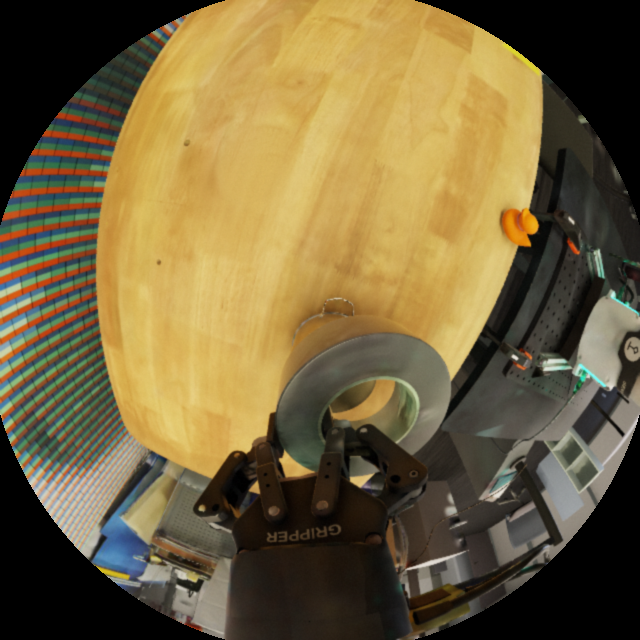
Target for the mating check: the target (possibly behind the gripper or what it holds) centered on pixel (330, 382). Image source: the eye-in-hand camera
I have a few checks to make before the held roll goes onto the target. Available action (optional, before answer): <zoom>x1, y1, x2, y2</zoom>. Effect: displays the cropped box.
<zoom>230, 210, 490, 470</zoom>
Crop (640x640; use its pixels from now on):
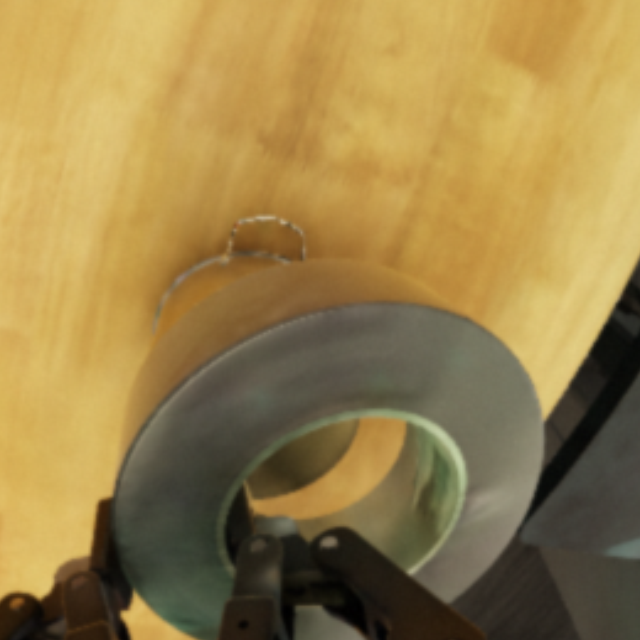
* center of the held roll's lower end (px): (312, 442)
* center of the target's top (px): (248, 423)
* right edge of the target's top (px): (360, 412)
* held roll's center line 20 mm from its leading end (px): (326, 473)
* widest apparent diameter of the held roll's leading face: 371 px
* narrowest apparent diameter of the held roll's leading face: 304 px
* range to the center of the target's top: 22.6 cm
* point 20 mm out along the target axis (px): (248, 456)
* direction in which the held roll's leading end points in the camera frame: [-0.09, -0.26, 0.96]
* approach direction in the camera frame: [0.03, -0.38, 0.93]
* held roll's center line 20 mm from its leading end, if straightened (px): (318, 479)
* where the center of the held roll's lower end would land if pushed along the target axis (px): (308, 416)
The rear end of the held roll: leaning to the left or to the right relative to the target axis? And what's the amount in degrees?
8° right
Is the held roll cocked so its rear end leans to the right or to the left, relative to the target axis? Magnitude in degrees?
8° right
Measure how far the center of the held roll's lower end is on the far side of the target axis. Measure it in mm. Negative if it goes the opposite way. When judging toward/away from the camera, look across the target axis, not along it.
-0.6
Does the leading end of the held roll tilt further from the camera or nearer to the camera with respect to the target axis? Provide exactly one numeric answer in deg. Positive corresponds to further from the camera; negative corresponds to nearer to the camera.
6
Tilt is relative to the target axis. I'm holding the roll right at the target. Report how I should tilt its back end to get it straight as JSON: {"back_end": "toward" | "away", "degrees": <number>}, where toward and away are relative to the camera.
{"back_end": "away", "degrees": 6}
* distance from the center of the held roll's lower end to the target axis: 23.9 mm
